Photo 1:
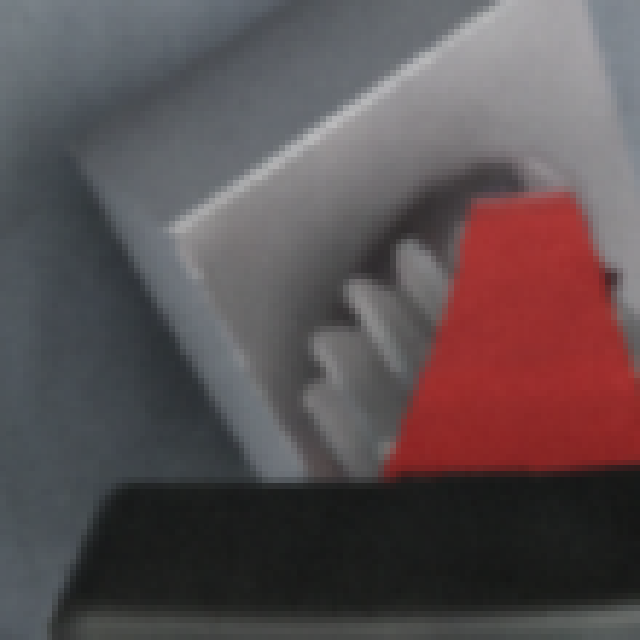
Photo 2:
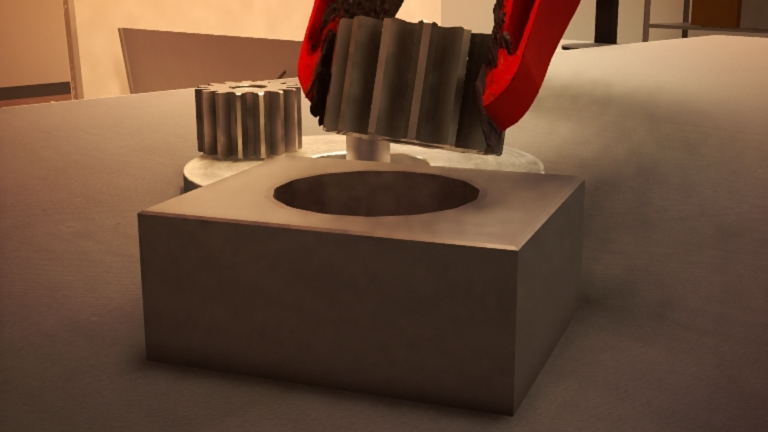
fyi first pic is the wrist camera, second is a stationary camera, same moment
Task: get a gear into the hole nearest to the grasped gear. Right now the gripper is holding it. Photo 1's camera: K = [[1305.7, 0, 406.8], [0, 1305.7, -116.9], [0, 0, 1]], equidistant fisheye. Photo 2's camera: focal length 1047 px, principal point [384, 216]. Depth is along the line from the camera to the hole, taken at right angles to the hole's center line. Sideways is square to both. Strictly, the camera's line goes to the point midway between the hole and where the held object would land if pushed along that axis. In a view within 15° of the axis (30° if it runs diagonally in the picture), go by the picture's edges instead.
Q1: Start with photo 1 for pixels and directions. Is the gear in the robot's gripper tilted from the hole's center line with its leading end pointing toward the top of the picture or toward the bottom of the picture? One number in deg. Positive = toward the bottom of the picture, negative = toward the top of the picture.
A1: -11
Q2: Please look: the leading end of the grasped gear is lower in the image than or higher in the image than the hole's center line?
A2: lower
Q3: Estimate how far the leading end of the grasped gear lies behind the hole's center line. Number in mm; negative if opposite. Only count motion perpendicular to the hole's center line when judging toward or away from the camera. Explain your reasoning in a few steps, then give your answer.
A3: Photo 1: leading end at [454, 356], hole at [473, 311]
Photo 2: leading end at [411, 143], hole at [376, 191]
Let g be the gap along the axis, d the offset away from photo 1's camera, and s the offset downward in photo 1
s ≈ 6.7 mm
In photo 1 it looks 1.3 mm out along the axis: 0.74 g + 0.67 d - 0.02 s = 1.3
In photo 2 it looks 8.3 mm across the axis (right is positive): -1.0 d - 0.05 s = 8.3
Solving: g = 9.8 mm, d = -8.6 mm
Answer: -8.6
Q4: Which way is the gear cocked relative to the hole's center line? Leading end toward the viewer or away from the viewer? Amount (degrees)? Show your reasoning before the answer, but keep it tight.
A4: Leading end at [454, 356]
10 mm back along its center line: [484, 396]
If it were straight, that would be at [501, 388]
The difference has a component of 7.7 px toward the viewer
At about 4.9 px/mm, that's 7.7 / 4.9 = 1.6 mm
Its rear end leans asin(1.6 / 10) = 9° that way, so its leading end points away from the viewer
Answer: 9° away
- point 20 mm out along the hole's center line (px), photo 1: [564, 369]
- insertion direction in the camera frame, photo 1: [-0.58, -0.16, 0.80]
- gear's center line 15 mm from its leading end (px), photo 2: [421, 79]
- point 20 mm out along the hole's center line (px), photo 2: [375, 104]
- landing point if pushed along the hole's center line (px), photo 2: [411, 184]
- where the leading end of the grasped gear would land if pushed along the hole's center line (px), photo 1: [412, 327]
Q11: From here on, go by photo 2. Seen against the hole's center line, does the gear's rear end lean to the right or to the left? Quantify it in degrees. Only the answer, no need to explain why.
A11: 8° right
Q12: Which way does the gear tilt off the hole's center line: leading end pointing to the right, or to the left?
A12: left
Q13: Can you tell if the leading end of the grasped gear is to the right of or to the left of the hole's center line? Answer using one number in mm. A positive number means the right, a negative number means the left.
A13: 8.2
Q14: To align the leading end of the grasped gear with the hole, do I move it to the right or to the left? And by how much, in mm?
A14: 8.2 mm left
